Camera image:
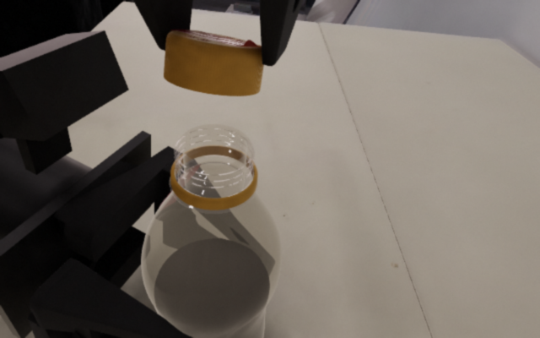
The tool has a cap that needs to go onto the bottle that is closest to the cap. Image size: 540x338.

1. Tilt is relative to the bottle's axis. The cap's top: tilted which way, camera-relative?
Away from the camera.

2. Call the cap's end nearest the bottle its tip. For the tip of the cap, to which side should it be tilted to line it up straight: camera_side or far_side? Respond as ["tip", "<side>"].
["tip", "far_side"]

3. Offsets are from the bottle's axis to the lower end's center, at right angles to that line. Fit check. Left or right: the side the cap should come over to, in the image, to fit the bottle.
Right

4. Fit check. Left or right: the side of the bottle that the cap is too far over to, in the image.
Left

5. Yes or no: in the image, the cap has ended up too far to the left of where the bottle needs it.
Yes

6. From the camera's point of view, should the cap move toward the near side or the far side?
Toward the near side.

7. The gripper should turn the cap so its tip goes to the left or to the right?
So the tip goes to the right.

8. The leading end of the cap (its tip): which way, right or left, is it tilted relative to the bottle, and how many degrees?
Left, 6°
